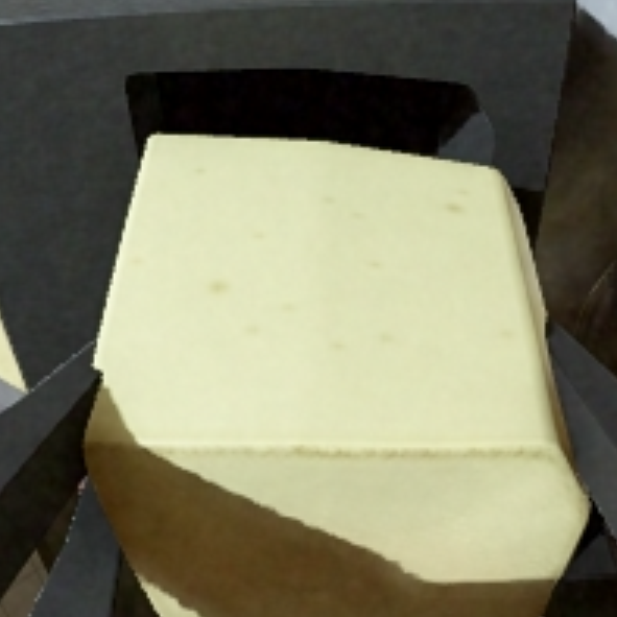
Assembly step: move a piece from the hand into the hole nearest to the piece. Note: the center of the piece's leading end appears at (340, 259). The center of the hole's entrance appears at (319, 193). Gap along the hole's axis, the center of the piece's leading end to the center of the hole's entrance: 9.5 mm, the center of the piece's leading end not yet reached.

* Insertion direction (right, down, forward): [-0.18, -0.51, 0.84]
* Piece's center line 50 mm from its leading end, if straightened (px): (394, 500)
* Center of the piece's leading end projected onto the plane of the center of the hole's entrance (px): (333, 227)
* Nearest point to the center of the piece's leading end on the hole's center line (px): (325, 224)
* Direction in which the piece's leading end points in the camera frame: [-0.02, -0.50, 0.87]

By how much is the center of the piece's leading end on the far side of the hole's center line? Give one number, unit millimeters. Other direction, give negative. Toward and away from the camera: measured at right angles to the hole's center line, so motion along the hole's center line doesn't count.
8.1

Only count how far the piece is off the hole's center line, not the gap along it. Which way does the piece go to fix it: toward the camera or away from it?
Toward the camera, 8.1 mm.
